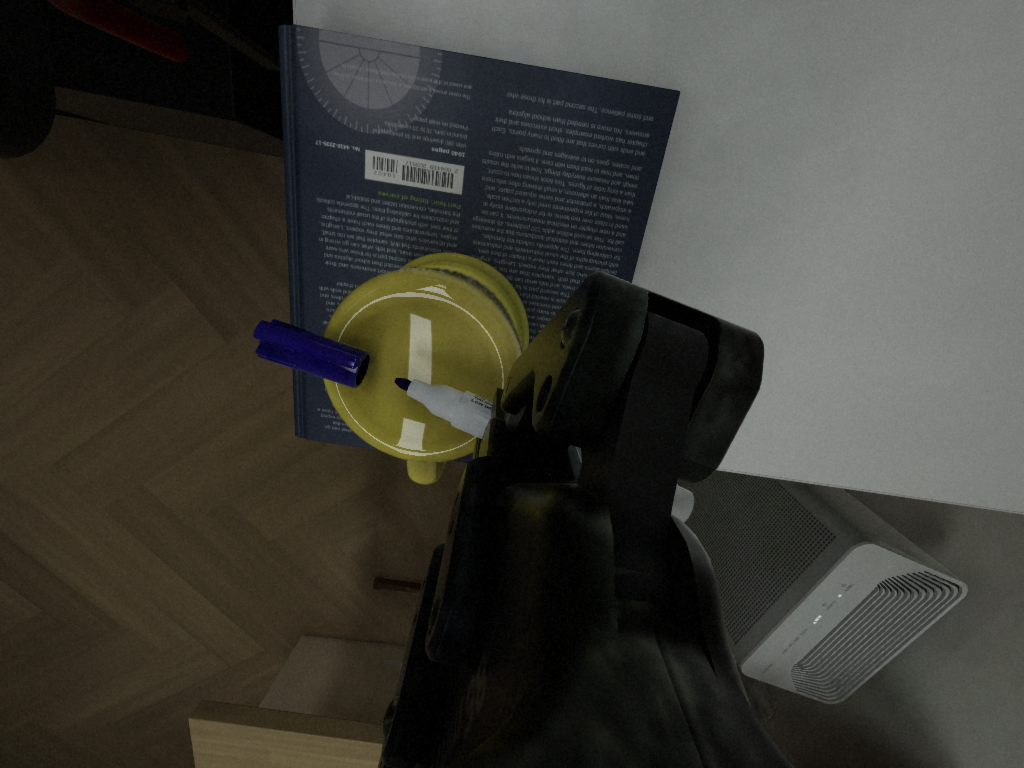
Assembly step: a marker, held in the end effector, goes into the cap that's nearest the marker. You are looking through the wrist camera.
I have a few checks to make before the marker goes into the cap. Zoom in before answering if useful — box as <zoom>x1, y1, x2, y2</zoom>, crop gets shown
<zoom>340, 280, 500, 440</zoom>
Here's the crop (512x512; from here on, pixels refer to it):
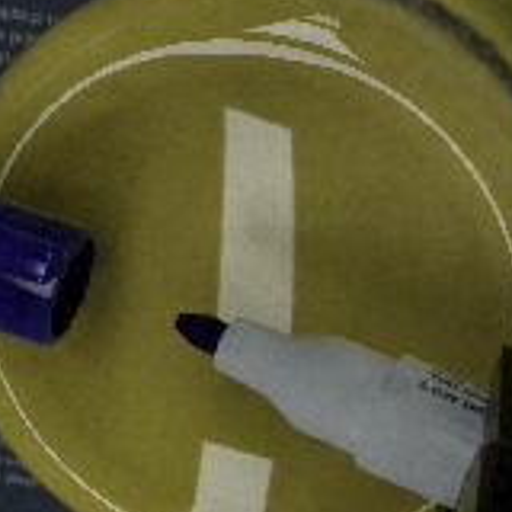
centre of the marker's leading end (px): (175, 319)
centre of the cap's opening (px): (72, 288)
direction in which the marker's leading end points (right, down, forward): [-0.92, -0.39, 0.08]
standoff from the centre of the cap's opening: 13.2 mm
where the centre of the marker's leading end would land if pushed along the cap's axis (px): (70, 284)
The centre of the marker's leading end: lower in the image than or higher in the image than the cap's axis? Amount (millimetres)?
higher, 0.4 mm
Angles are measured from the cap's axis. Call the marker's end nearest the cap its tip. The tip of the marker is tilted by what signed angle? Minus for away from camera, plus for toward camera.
-11°
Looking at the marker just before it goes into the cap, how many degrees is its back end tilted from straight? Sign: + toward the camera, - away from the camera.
+11°
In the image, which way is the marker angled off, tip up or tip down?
Tip up
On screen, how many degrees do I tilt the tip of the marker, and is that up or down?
5°, down
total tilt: 13 degrees
